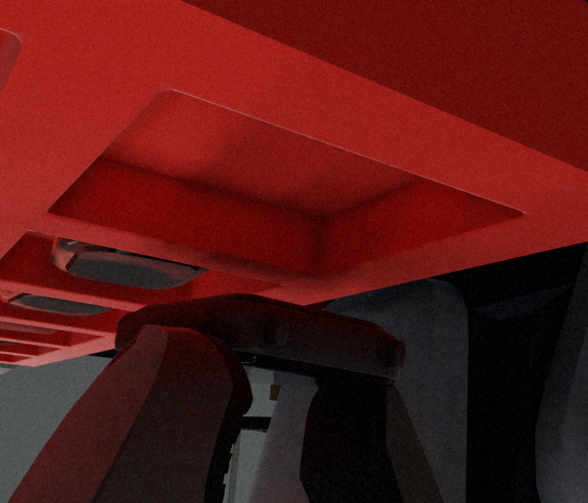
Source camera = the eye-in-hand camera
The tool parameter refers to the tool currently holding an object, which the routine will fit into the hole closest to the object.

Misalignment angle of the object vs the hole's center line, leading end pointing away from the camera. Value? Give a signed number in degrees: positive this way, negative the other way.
-2

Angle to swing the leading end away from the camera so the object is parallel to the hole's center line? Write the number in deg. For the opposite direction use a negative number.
2

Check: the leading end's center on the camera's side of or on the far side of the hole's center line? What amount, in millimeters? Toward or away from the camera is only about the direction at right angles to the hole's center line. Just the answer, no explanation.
22.0 mm to the far side

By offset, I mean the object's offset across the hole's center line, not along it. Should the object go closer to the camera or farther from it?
Closer

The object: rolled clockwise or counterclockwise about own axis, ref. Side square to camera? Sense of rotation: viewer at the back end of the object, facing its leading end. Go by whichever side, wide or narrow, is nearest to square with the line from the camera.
clockwise

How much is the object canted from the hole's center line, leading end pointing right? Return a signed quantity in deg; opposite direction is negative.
2
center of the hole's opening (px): (267,215)
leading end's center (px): (256,311)
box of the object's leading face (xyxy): [131, 284, 397, 329]
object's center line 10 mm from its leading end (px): (248,370)
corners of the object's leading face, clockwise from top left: (131,302), (242,284), (397,321), (265,329)
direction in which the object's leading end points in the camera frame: [0.12, -0.97, 0.23]
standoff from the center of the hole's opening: 10.2 mm
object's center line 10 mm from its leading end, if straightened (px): (250,370)
